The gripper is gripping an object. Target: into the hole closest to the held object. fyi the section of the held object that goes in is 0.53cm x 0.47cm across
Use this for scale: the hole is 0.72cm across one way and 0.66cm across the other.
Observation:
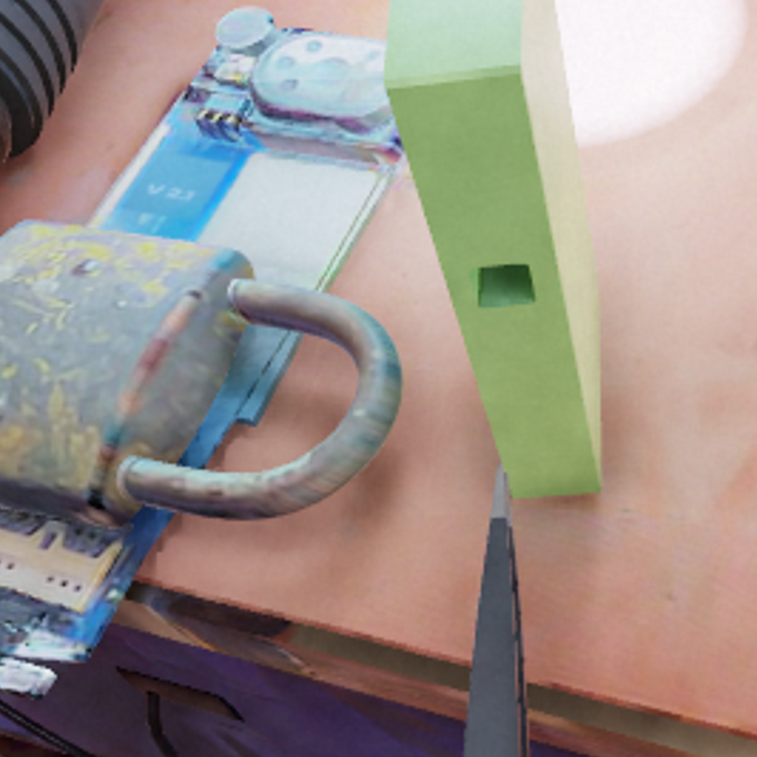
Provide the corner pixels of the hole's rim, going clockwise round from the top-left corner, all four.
(467, 268), (528, 262), (537, 303), (478, 308)
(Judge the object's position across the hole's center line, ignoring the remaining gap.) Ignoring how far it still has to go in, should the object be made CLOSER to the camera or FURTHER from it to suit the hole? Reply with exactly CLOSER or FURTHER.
CLOSER
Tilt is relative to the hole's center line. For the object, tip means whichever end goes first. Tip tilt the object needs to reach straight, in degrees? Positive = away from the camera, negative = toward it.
+5°
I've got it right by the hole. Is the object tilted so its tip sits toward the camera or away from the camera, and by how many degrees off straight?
Tip toward the camera, 5°
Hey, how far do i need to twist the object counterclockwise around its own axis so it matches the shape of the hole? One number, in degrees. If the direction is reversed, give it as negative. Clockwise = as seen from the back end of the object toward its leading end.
-6
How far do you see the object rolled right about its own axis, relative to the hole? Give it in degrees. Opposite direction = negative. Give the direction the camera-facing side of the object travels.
-6
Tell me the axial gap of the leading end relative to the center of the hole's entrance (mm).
25
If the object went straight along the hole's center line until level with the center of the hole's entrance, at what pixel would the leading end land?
(507, 300)
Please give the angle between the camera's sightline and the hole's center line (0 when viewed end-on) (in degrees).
46
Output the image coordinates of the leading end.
(502, 468)
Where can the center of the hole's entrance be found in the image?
(502, 286)
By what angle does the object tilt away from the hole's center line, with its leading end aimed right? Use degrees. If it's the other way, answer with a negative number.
0
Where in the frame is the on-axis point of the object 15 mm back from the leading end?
(500, 590)
